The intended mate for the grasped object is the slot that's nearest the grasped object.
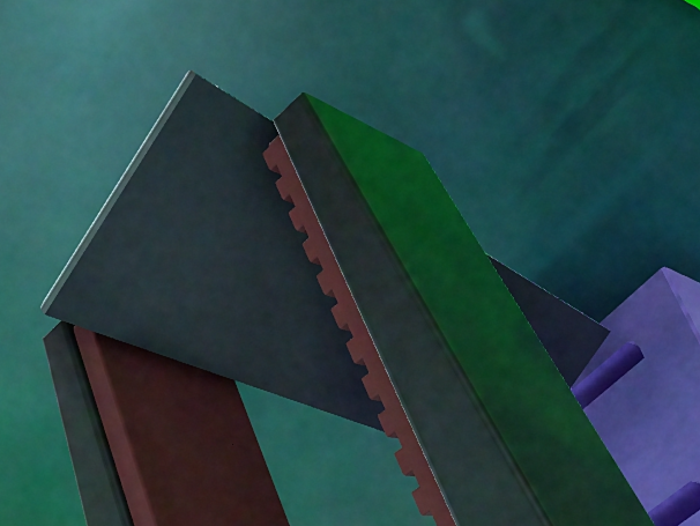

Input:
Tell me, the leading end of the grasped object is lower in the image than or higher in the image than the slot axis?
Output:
lower

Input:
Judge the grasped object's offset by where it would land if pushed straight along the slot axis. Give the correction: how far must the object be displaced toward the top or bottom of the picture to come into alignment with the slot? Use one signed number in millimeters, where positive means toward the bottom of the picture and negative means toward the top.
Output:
-1.0 mm

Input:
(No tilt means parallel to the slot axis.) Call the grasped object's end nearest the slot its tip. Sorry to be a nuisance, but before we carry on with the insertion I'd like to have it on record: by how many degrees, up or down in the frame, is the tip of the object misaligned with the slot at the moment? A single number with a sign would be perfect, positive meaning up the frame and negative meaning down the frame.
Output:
-5°

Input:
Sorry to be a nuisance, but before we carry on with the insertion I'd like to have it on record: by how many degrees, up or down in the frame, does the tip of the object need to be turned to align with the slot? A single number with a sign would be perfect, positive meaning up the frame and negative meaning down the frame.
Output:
+5°

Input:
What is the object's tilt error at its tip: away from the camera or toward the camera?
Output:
The tip is off by 12° away from the camera.

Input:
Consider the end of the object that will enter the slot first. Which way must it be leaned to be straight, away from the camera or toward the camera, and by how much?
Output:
Toward the camera, 12°

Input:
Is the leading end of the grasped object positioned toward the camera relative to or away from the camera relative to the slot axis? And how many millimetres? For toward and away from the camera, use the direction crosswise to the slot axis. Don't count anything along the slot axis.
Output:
toward, 4.1 mm

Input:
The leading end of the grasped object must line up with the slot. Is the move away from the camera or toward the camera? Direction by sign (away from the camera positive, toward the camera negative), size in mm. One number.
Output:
4.1

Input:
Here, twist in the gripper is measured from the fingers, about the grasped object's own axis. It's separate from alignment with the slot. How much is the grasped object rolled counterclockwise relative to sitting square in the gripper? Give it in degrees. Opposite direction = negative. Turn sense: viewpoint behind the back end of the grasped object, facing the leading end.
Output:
23

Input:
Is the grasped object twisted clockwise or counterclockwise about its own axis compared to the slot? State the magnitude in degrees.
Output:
counterclockwise, 24°

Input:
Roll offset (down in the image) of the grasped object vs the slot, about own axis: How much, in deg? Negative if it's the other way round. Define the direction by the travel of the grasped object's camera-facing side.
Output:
-24
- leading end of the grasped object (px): [554, 399]
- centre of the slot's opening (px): [576, 400]
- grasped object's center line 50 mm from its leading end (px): [370, 312]
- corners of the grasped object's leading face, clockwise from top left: [599, 323], [610, 331], [509, 475], [498, 465]
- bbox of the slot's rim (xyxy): [518, 342, 642, 460]
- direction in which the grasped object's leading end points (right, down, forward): [0.58, 0.29, 0.76]
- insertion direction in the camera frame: [0.74, 0.25, 0.62]
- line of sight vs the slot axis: 45°
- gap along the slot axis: 9.5 mm
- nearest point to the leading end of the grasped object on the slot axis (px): [540, 389]
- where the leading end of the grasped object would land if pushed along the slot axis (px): [590, 410]
